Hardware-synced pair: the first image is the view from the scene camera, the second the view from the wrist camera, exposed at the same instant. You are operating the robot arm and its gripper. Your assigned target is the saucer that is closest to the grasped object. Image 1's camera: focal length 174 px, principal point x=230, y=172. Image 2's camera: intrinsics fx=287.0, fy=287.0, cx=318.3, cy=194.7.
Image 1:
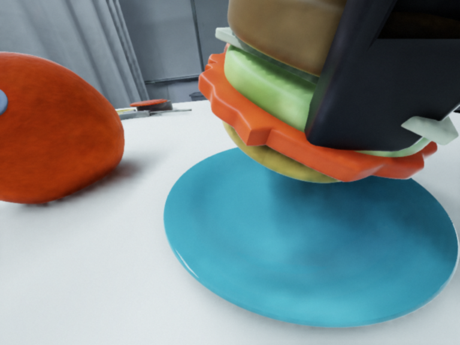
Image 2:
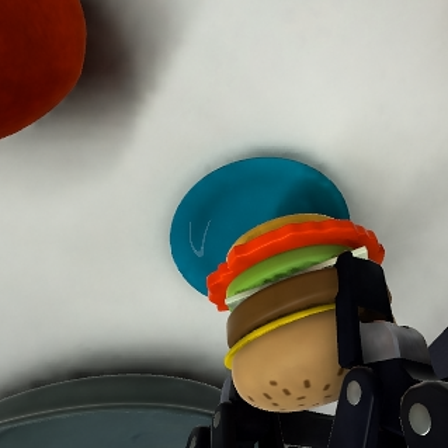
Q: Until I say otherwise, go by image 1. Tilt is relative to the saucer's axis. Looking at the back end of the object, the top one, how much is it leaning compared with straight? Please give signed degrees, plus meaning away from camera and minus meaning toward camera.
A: -15°
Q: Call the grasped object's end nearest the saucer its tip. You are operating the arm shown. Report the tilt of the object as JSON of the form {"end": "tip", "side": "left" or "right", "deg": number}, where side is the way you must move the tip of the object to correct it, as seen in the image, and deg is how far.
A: {"end": "tip", "side": "right", "deg": 19}
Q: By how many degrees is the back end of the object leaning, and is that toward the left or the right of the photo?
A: 19°, toward the right.
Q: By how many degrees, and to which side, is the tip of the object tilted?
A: 19° to the left
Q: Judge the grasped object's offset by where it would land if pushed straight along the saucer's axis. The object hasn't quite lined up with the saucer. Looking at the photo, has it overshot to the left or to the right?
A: It has overshot to the right.
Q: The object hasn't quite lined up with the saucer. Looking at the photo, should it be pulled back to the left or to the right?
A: It should be pulled back to the left.
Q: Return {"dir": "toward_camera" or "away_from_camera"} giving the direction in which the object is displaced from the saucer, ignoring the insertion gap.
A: {"dir": "away_from_camera"}
